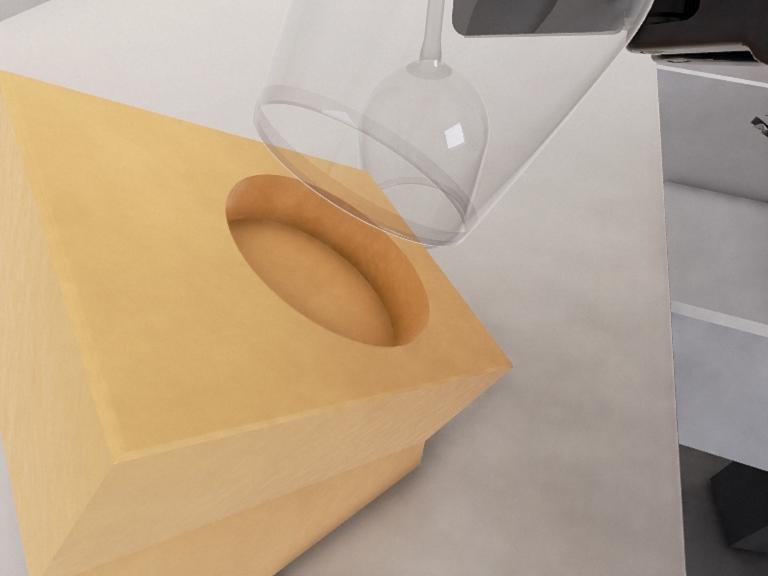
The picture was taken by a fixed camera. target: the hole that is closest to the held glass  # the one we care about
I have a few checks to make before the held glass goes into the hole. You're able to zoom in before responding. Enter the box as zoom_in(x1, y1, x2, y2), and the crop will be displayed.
zoom_in(0, 0, 460, 460)
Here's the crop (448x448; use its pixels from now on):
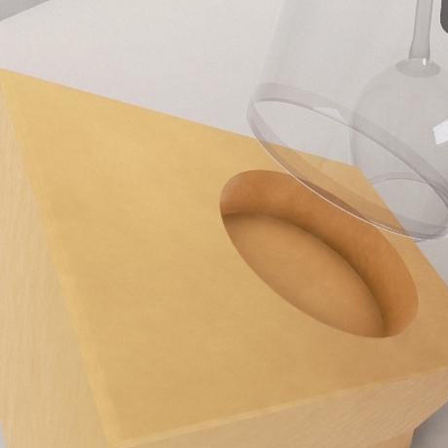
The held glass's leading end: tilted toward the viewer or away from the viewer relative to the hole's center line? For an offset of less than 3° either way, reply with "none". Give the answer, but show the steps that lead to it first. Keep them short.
If it were straight, the held glass would be seen about 70° from end-on
It's seen about 72° from end-on
Its rear end leans 72 - 70 = 2° away from the viewer, so its leading end points toward the viewer
=> none
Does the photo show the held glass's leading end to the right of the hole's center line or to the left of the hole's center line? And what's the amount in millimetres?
left, 5.8 mm
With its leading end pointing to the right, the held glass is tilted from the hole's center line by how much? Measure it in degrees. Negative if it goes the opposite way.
+5
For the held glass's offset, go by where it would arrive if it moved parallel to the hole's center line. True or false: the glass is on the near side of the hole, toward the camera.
False
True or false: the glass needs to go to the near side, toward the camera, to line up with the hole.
True
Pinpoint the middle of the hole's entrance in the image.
[328, 246]
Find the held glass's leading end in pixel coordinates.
[356, 166]
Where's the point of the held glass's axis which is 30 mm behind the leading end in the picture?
[431, 38]
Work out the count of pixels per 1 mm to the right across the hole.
4.1
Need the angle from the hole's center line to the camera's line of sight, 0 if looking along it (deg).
61°
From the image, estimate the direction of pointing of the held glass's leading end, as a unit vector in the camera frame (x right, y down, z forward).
[-0.50, 0.73, 0.47]
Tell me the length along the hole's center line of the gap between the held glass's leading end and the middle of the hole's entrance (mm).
20.2 mm
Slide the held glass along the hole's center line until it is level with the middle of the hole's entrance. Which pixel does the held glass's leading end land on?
[310, 230]
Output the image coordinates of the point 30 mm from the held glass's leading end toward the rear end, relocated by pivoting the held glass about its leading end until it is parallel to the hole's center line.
[442, 47]
